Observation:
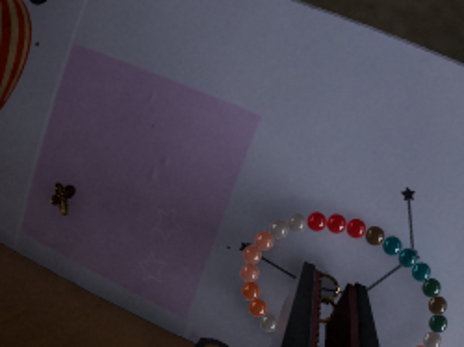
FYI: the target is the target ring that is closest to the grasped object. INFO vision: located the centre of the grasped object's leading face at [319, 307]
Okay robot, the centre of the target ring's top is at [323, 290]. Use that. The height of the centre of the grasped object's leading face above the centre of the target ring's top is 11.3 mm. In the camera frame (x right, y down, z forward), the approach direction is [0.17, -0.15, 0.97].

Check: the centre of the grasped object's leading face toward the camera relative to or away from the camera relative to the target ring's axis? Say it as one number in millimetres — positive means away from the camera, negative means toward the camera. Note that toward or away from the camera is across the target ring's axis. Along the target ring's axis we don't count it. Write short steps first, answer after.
Leading end at [319, 307], target ring at [323, 290]
Gap along the axis ≈ 11.3 mm
Pushed straight on, it lands at [322, 298]
Its miss has a component of 7.6 px away from the camera
Scale that way ≈ 2.3 px/mm
Offset = 7.6 / 2.3 = 3.3 mm
Answer: 3.3
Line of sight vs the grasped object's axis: 34°
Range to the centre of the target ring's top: 21.9 cm
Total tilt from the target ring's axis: 15°
